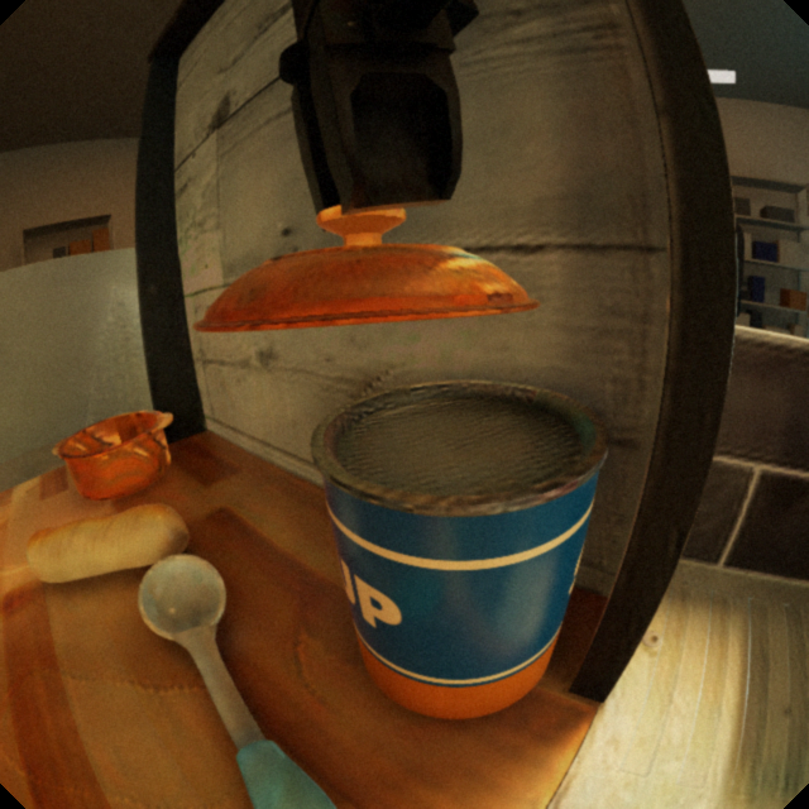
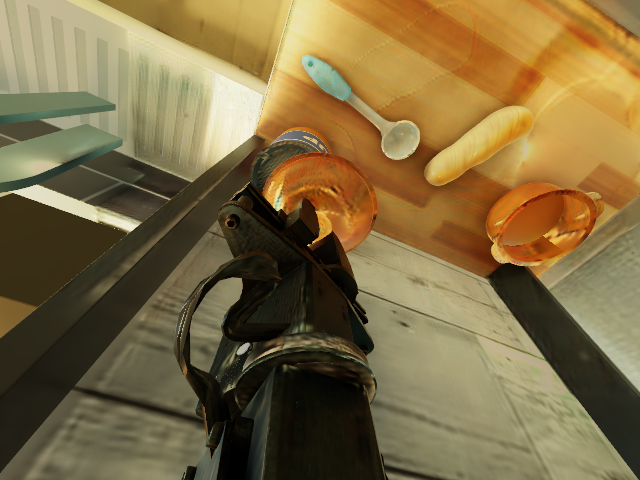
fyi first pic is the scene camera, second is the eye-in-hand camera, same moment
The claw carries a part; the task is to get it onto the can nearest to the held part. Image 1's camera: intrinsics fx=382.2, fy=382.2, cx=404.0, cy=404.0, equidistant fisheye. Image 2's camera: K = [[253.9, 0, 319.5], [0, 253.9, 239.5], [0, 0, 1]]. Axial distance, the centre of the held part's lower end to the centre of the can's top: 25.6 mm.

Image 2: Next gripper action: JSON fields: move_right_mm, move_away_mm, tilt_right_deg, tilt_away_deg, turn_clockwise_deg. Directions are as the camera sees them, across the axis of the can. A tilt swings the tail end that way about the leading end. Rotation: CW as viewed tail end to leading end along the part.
{"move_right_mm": -25.5, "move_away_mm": -3.2, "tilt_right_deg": 1, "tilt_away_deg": -1, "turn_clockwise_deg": 0}
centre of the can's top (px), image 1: (459, 419)
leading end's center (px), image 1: (365, 306)
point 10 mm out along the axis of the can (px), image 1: (458, 377)
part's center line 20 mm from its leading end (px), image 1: (361, 227)
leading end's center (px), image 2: (318, 211)
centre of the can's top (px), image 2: (290, 185)
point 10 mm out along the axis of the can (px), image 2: (288, 189)
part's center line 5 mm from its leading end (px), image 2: (317, 214)
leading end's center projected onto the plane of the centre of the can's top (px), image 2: (320, 197)
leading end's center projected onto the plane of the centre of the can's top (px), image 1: (374, 403)
